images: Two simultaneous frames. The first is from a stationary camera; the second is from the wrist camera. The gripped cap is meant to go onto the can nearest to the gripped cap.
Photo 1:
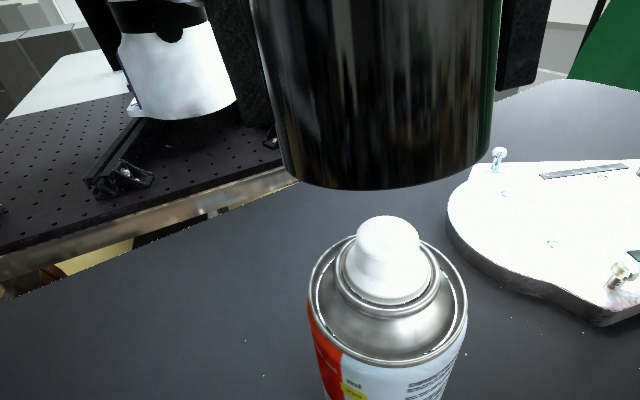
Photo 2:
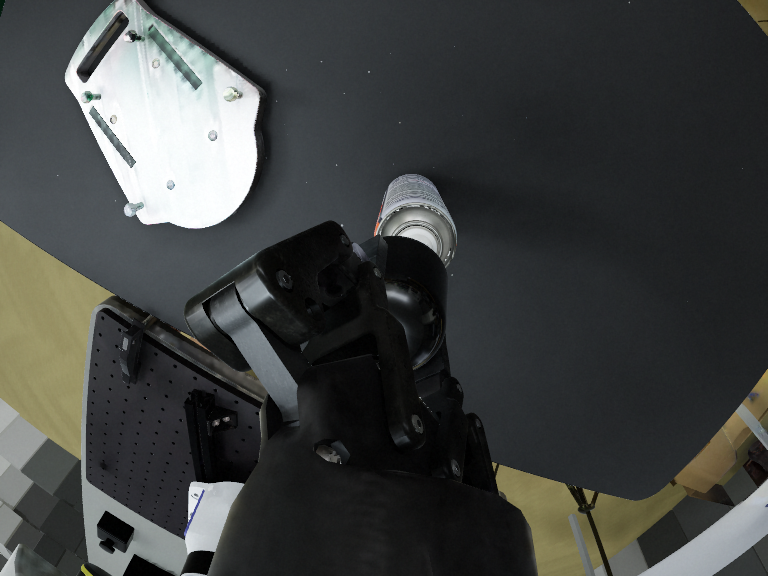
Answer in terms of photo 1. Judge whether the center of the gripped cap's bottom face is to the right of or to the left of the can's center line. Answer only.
Left
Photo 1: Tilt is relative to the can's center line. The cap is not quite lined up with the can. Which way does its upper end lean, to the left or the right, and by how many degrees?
To the left, 5°
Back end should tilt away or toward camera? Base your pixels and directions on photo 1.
toward
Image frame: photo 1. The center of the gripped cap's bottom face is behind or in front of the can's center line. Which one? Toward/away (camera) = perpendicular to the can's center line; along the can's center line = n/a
Behind
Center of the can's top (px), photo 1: [387, 234]
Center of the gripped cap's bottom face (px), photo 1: [379, 143]
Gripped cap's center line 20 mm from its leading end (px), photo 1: [373, 65]
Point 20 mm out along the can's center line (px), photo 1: [390, 175]
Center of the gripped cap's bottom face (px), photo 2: [396, 282]
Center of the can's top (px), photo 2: [417, 255]
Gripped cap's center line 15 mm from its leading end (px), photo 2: [393, 298]
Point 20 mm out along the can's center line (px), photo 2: [418, 267]
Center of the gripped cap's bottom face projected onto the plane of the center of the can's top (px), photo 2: [397, 268]
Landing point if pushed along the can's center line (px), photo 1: [377, 204]
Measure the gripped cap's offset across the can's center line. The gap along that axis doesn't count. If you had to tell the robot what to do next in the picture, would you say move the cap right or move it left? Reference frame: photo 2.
I'd say move it right.
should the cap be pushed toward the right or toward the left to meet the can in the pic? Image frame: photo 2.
toward the right
